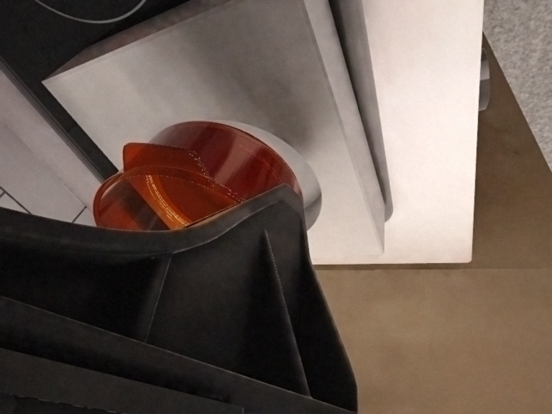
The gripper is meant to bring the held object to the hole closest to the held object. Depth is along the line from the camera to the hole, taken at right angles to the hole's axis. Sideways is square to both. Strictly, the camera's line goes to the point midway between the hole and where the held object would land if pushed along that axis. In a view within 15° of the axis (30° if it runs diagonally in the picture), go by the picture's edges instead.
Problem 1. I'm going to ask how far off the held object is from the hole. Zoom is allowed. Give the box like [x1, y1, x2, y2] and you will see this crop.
[60, 0, 370, 310]
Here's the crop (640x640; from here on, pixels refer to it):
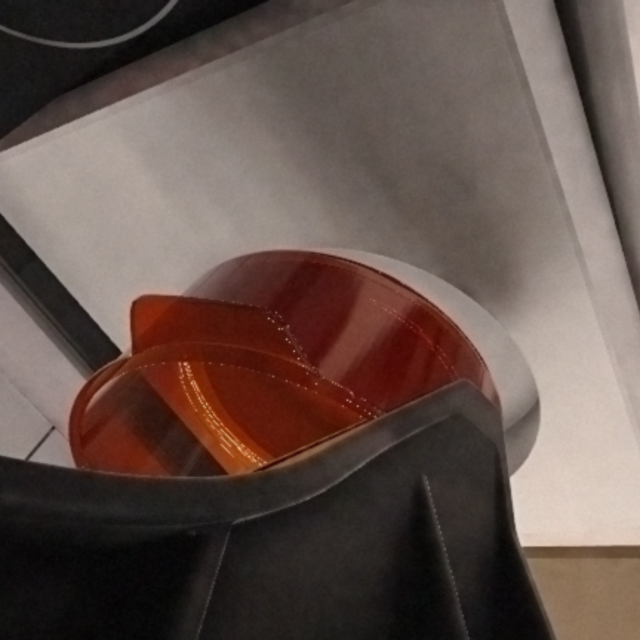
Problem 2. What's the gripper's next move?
Tilt the held object's back end 2° right, pivoting on its leading end. Move the held object 7 mm right. Then push it straight in.
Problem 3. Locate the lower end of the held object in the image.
(338, 395)
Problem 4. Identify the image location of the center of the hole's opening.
(367, 397)
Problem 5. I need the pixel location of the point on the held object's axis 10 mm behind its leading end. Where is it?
(322, 424)
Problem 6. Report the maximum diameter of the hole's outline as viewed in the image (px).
353
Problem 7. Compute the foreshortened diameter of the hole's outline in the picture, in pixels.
236
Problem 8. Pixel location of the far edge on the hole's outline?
(326, 487)
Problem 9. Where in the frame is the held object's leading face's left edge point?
(181, 322)
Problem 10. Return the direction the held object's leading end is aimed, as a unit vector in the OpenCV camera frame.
[0.24, -0.69, 0.69]
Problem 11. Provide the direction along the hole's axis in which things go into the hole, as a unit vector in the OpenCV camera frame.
[0.21, -0.72, 0.66]
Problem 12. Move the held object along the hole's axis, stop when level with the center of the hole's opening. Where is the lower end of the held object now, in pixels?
(341, 387)
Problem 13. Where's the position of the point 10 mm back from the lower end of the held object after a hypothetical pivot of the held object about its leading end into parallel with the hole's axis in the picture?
(324, 425)
